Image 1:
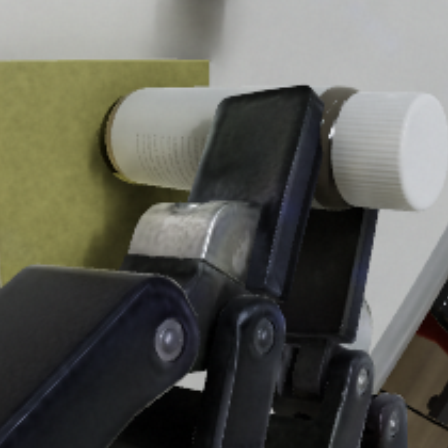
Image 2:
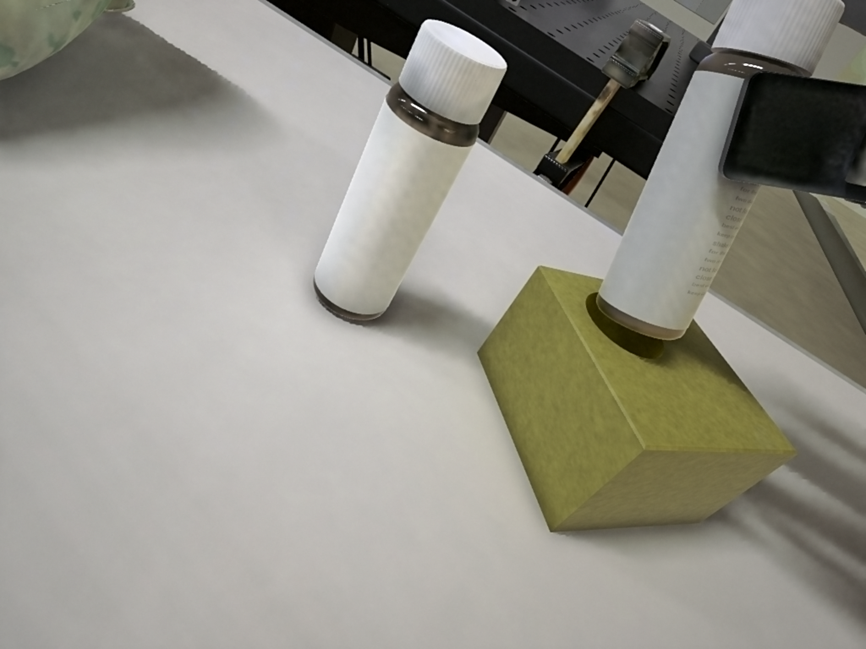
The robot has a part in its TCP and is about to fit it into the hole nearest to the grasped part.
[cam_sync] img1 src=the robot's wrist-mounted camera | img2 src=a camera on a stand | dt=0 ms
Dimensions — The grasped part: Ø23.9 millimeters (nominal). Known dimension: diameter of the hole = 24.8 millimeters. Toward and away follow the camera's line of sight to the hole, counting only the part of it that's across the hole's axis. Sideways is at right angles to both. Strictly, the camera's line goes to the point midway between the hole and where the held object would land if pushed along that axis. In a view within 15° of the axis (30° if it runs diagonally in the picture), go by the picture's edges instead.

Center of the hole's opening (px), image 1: [143, 137]
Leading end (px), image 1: [139, 135]
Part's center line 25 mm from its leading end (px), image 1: [210, 140]
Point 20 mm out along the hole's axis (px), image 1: [176, 147]
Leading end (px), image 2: [636, 320]
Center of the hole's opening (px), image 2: [624, 324]
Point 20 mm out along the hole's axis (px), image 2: [674, 269]
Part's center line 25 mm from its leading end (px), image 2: [679, 231]
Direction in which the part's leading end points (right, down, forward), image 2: [-0.28, 0.88, 0.39]
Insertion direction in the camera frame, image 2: [-0.42, 0.69, 0.59]
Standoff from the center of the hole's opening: 4 mm
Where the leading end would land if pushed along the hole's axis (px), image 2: [626, 331]
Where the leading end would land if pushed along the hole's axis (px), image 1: [133, 133]

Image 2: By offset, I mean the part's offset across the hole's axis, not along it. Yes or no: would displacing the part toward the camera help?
No

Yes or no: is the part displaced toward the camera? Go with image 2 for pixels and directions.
Yes

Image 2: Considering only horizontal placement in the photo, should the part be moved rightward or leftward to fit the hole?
It should be moved leftward.

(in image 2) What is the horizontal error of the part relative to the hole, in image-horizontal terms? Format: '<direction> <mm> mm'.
right 2 mm

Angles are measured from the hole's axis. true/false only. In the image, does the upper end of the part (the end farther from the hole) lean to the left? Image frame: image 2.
true

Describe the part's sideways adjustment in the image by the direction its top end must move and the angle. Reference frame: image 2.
Right, 16°

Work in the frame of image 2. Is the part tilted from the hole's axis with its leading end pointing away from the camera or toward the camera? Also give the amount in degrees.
8° toward

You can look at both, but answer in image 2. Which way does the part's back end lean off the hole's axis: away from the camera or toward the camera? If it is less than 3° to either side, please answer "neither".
Away

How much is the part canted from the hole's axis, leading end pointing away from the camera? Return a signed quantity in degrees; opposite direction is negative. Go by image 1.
-16
